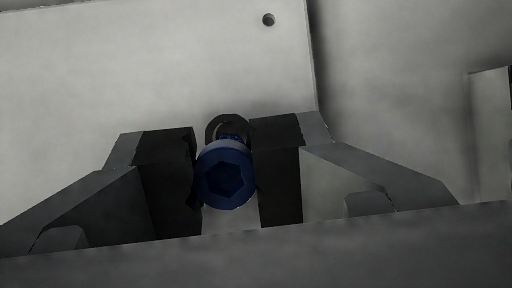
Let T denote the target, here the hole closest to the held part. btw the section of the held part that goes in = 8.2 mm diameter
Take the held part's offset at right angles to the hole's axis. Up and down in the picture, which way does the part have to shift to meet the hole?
Up
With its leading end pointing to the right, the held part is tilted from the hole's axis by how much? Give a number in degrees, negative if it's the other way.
-1
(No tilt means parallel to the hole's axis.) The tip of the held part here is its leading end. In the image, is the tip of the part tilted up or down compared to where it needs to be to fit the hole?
up
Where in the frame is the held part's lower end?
x=229, y=147
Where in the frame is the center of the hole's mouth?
x=229, y=137
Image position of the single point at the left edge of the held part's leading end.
x=213, y=148
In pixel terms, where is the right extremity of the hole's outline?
x=246, y=137
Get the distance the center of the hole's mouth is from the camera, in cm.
11.3 cm
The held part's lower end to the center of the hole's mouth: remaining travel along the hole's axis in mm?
Can't tell exactly when looking along the axis: roughly 0 to 4 mm. A look from the side would settle it.
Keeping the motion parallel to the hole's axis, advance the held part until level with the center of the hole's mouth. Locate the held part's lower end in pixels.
x=229, y=147
